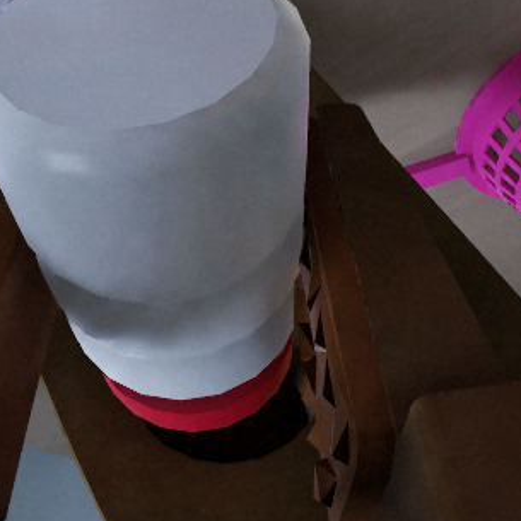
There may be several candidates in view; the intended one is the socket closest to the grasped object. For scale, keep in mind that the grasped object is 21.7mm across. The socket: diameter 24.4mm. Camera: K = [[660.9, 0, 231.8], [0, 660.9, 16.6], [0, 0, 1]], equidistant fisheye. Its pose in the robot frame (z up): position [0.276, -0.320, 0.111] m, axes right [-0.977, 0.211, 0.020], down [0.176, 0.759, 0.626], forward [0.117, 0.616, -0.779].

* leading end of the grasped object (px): (196, 346)
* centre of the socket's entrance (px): (225, 369)
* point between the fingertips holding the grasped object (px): (176, 169)
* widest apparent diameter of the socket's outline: 199 px
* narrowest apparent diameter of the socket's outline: 176 px
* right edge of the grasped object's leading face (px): (292, 336)
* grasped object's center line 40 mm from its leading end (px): (137, 72)
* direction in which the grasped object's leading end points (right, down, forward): [0.05, 0.80, 0.59]
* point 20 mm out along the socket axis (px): (223, 299)
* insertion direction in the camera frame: [0.00, 0.78, 0.63]
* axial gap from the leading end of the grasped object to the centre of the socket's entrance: 10.6 mm
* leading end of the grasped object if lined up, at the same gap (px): (224, 336)
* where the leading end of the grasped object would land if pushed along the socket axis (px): (200, 378)
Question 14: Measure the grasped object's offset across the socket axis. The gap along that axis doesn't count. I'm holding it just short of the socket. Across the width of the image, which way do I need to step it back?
To the right.
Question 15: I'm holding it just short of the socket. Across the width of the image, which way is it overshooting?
To the left.
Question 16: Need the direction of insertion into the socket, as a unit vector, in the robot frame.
[0.21, 0.98, 0.00]
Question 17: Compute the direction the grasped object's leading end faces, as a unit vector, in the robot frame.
[0.16, 0.99, 0.04]
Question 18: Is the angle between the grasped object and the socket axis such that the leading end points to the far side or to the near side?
near side
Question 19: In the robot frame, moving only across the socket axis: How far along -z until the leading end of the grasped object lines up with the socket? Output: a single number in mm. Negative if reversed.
1.1
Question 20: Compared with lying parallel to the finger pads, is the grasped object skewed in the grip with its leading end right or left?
right
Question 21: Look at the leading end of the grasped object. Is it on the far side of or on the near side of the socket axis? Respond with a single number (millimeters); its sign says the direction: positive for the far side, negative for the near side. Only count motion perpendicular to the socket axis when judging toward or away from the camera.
-0.9
